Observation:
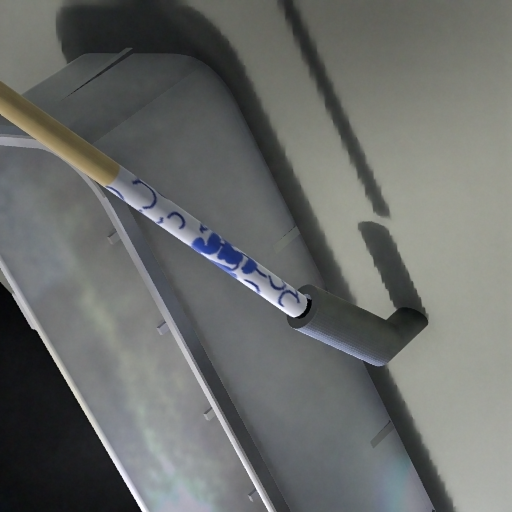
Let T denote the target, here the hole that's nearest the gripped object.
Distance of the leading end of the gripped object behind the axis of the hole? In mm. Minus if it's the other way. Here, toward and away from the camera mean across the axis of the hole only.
-7.9
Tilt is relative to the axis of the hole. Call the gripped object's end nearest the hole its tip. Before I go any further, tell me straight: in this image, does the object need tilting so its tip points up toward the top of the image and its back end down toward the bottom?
Yes
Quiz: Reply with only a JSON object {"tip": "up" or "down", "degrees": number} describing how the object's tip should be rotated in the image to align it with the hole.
{"tip": "up", "degrees": 8}
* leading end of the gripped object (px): (299, 307)
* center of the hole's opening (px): (302, 306)
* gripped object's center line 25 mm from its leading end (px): (240, 265)
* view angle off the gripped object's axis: 55°
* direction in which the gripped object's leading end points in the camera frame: [0.68, 0.48, 0.55]
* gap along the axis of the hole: 6.8 mm
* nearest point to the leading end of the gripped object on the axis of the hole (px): (285, 298)
